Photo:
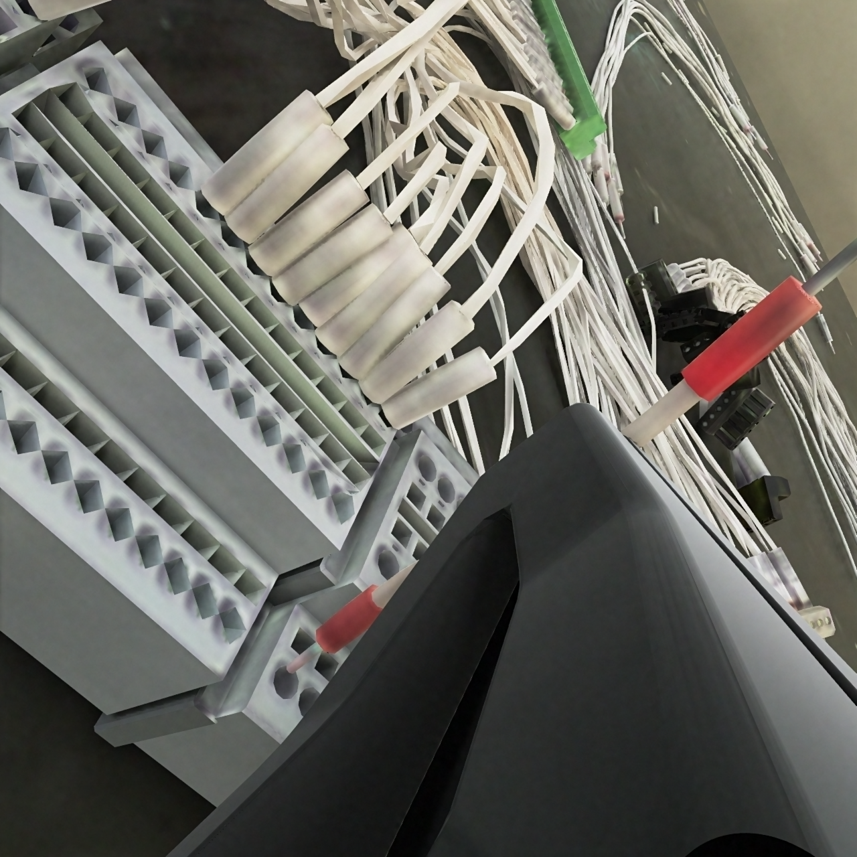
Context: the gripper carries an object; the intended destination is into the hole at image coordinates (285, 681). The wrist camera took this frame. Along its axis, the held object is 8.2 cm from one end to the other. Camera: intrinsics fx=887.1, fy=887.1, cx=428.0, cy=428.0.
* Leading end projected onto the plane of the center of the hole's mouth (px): (238, 683)
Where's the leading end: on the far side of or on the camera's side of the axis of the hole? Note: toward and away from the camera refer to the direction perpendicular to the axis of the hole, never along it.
Camera's side
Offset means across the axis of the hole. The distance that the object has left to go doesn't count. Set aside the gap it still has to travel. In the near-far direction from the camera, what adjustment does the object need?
Move it farther from the camera.
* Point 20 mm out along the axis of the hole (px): (394, 651)
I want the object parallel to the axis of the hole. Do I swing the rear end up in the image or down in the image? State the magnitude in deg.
Down, 14 degrees
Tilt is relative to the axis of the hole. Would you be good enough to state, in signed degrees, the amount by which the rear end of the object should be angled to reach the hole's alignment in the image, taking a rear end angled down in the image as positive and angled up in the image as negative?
+14°
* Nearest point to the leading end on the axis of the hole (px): (336, 667)
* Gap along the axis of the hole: 10 mm
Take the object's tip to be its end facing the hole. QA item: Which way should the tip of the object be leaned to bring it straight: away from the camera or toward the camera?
The tip should be leaned 3° toward the camera.
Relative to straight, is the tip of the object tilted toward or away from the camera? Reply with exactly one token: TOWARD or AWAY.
AWAY
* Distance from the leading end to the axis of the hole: 8 mm
